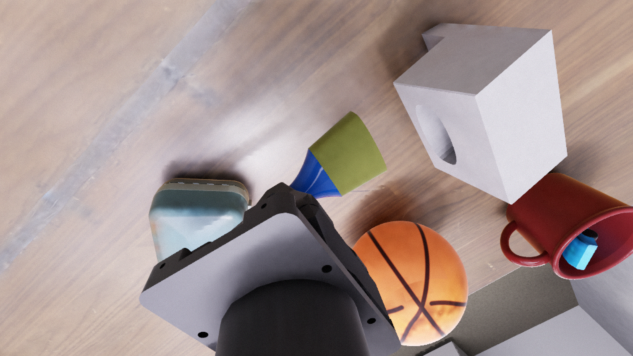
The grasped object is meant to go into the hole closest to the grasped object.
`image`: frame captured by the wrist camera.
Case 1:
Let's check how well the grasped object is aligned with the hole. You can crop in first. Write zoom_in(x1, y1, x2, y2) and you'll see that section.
zoom_in(260, 0, 520, 260)
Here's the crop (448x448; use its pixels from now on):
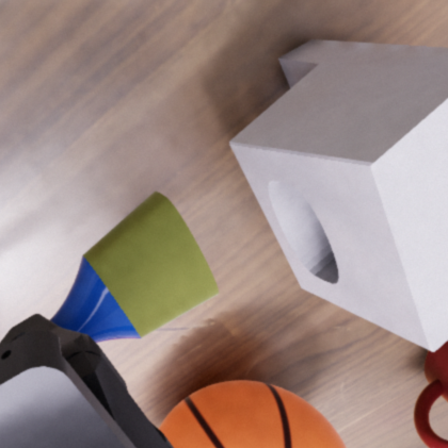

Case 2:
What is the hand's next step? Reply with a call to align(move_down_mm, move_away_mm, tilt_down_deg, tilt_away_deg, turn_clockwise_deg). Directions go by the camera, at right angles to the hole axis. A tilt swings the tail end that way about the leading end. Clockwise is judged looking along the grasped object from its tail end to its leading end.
align(27.9, -3.6, 5, 0, 0)

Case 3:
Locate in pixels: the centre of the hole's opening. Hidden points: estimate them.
x=303, y=234

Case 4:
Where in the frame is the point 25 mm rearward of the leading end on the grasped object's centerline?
x=139, y=280

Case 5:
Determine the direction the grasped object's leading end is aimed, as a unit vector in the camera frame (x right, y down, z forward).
[0.81, -0.59, 0.01]

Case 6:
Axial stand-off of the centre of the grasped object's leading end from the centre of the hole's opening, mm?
37 mm

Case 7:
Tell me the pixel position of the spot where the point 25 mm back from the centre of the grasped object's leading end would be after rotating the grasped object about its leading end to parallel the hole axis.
x=142, y=284

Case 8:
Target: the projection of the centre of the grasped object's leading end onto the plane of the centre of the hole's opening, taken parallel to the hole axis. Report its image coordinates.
x=254, y=187
